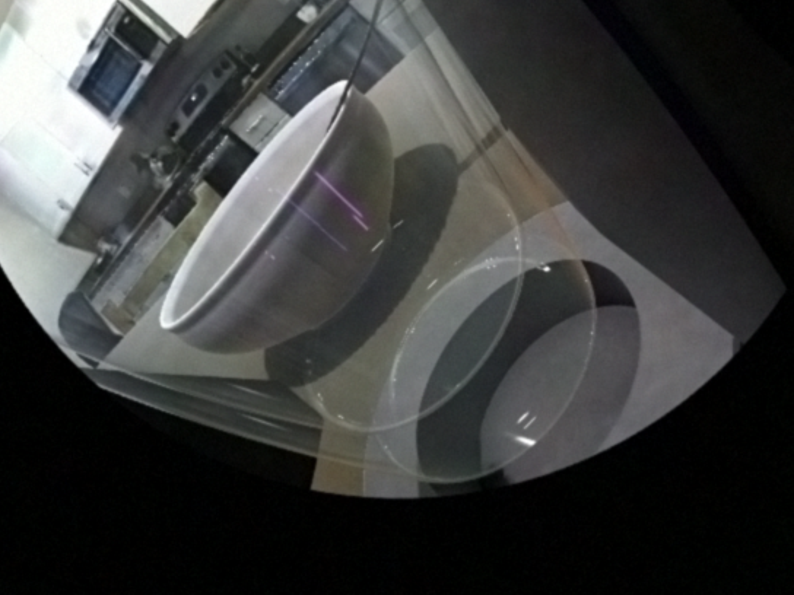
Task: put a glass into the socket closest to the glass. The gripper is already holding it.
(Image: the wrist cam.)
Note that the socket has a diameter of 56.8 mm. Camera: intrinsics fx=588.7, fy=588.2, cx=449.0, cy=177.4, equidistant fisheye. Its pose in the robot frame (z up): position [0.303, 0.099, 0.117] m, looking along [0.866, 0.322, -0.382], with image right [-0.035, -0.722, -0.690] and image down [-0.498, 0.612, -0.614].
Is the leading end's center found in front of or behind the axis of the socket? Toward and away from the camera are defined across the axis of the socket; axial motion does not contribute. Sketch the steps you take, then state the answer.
Leading end at [474, 352], socket at [515, 377]
Gap along the axis ≈ 15.2 mm
Pushed straight in, it lands at [527, 388]
Its miss has a component of 15.9 px toward the viewer
Scale that way ≈ 3.27 px/mm
Offset = 15.9 / 3.27 = 4.9 mm
Answer: in front

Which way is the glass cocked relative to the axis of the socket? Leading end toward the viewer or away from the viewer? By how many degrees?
8° away

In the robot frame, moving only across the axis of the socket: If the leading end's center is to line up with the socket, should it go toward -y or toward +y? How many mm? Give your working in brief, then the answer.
Move toward the bottom of the picture ≈ -0.5 mm, along [-0.55, 0.83, 0.00]
Move away from the viewer ≈ 4.9 mm, along [0.83, 0.55, 0.00]
y: -0.5 × 0.83 + 4.9 × 0.55 = 2.3 mm
Answer: 2.3 mm +y

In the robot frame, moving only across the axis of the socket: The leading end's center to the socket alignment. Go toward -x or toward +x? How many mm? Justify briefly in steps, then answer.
Move toward the bottom of the picture ≈ -0.5 mm, along [-0.55, 0.83, 0.00]
Move away from the viewer ≈ 4.9 mm, along [0.83, 0.55, 0.00]
x: -0.5 × -0.55 + 4.9 × 0.83 = 4.3 mm
Answer: 4.3 mm +x

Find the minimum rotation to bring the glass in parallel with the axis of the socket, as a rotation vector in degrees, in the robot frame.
[-5, 6, 0]

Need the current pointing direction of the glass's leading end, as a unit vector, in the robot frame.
[0.11, 0.09, -0.99]

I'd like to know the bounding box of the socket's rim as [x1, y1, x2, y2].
[416, 259, 639, 512]

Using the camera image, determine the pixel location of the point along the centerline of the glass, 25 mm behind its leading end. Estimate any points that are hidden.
[378, 281]

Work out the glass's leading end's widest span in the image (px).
275

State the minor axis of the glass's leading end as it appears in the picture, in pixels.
191

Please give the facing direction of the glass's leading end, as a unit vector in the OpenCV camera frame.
[0.62, 0.61, 0.50]

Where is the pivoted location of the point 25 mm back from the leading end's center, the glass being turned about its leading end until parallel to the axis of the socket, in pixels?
[369, 277]
